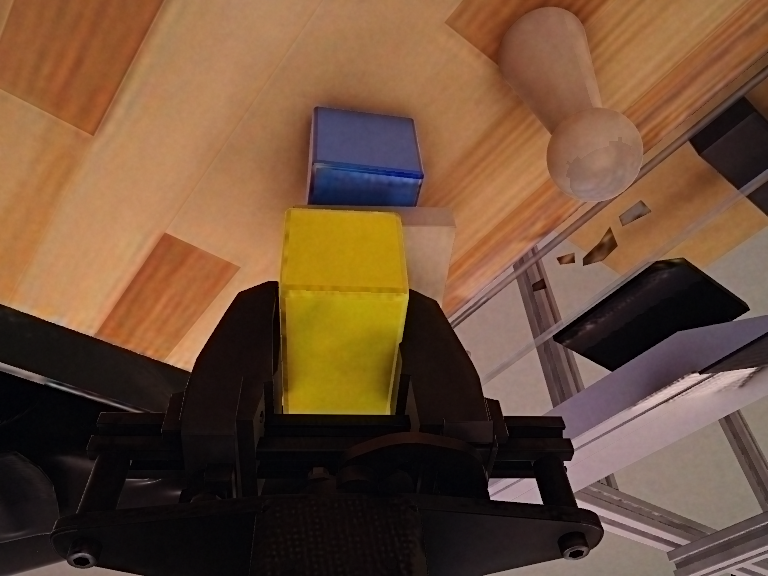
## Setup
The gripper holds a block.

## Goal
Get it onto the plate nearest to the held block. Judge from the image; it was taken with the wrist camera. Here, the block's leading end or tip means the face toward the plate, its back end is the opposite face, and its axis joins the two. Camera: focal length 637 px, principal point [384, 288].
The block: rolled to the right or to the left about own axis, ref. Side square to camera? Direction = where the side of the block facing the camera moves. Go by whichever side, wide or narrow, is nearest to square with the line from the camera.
Right
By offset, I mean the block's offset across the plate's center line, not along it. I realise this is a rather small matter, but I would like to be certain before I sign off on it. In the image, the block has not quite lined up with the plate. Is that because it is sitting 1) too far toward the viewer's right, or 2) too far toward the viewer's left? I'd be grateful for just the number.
2
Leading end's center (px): [339, 295]
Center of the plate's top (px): [370, 287]
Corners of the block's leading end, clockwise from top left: [285, 204], [401, 209], [380, 364], [289, 363]
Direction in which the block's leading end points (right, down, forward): [-0.05, -0.70, 0.71]
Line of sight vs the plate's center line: 45.6°
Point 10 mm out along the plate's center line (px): [372, 313]
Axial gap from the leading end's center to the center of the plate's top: 4.7 mm
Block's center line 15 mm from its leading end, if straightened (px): [339, 336]
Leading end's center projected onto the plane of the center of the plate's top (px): [339, 283]
